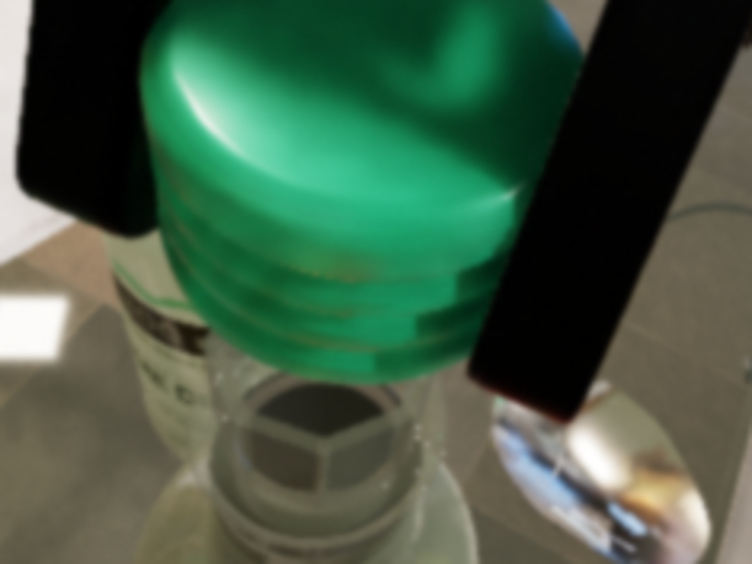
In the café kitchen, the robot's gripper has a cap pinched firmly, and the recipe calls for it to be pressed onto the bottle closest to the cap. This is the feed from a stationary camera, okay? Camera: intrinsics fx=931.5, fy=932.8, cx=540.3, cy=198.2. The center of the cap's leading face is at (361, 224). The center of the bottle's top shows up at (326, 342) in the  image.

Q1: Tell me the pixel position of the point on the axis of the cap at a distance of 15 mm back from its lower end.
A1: (379, 70)
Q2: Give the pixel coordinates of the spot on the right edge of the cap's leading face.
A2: (541, 238)
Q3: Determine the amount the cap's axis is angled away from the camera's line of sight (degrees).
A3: 37°
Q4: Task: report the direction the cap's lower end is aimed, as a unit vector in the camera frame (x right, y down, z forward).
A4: [-0.21, 0.61, 0.76]
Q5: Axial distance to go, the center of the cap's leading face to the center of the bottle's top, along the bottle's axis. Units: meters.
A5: 0.0210 m
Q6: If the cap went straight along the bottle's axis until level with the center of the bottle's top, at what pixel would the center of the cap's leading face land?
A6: (347, 363)
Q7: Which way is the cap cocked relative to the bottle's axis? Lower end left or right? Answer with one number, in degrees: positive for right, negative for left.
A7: 0
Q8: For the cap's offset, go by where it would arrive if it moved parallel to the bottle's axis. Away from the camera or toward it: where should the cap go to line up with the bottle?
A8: Away from it
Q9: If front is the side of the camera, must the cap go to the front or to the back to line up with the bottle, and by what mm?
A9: To the back, 1.9 mm.
